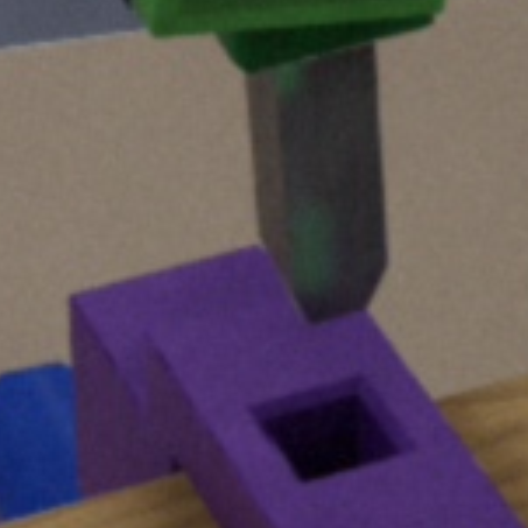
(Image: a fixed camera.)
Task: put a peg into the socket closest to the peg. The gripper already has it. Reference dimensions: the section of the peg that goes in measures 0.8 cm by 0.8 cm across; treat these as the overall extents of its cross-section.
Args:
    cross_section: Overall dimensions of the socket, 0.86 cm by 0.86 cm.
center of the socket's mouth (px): [331, 428]
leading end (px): [327, 300]
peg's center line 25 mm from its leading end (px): [308, 38]
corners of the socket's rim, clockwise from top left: [254, 410], [360, 379], [408, 447], [300, 479]
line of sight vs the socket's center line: 50°
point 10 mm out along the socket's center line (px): [330, 330]
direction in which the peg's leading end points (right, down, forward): [0.04, 0.82, 0.58]
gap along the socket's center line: 13.0 mm
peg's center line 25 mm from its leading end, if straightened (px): [324, 36]
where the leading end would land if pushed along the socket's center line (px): [328, 429]

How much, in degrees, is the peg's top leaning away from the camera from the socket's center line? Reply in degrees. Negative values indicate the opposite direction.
-1

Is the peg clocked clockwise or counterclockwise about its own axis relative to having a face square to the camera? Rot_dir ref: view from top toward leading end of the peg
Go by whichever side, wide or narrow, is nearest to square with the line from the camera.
counterclockwise

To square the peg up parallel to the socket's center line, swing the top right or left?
right

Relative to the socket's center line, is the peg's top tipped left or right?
left

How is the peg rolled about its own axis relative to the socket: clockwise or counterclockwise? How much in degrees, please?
clockwise, 3°
